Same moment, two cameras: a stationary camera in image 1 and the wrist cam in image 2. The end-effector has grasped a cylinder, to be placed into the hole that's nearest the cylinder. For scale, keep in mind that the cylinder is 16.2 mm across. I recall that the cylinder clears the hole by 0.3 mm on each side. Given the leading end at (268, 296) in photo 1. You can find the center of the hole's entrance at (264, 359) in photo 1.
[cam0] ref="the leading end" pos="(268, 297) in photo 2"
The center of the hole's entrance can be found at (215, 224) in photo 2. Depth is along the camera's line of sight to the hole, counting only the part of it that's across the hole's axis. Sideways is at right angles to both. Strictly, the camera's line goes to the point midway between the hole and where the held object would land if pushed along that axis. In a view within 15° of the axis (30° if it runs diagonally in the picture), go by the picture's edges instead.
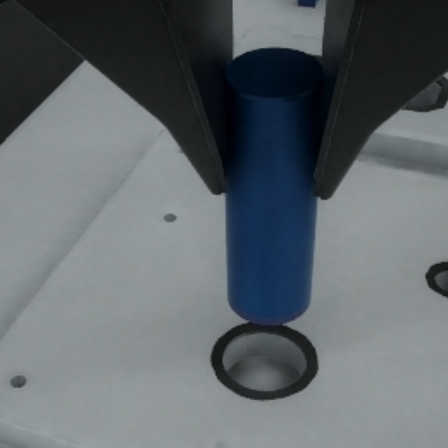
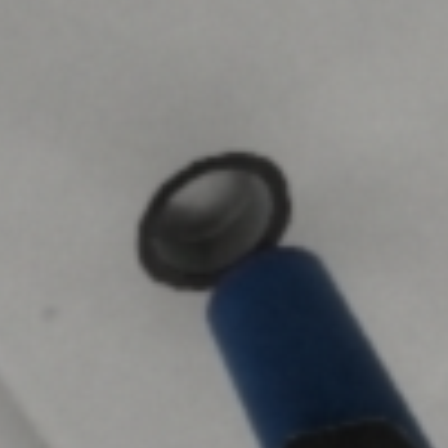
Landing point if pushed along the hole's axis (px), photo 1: (266, 356)
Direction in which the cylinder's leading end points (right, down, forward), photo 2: [-0.39, -0.40, 0.83]

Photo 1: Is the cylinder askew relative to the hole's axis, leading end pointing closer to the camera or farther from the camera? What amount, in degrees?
Farther, 2.6°

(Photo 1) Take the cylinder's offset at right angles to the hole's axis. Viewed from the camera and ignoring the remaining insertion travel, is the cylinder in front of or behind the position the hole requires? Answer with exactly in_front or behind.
behind

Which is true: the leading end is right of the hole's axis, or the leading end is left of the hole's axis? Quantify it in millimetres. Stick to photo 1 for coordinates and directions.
0 mm
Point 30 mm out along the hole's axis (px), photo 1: (268, 246)
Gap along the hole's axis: 17 mm
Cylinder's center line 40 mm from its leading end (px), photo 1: (272, 124)
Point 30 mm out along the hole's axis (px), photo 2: (303, 374)
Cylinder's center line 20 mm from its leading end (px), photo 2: (328, 415)
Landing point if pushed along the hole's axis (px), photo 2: (222, 221)

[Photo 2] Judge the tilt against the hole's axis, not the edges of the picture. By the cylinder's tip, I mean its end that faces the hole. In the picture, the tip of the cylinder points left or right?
right

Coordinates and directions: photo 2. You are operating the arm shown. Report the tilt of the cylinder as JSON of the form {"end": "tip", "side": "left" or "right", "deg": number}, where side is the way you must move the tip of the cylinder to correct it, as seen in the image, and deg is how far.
{"end": "tip", "side": "left", "deg": 2.7}
